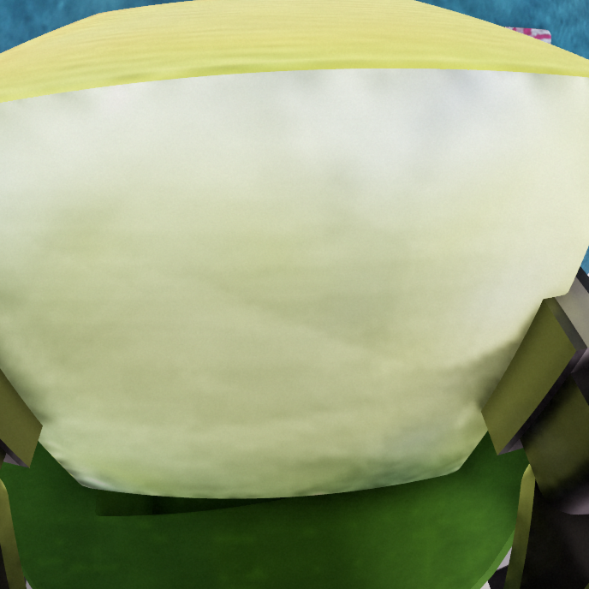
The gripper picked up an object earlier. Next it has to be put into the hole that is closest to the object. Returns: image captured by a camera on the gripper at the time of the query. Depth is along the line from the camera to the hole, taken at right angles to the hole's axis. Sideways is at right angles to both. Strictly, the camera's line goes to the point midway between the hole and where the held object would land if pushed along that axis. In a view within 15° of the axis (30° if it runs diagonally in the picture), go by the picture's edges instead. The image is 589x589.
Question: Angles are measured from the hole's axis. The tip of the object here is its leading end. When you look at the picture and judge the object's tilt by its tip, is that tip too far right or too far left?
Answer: The tip is too far left.

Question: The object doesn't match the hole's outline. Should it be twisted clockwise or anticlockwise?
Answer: anticlockwise

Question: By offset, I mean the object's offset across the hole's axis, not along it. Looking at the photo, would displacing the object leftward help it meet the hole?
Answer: Yes

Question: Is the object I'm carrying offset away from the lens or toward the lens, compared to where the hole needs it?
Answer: It's offset toward the lens.
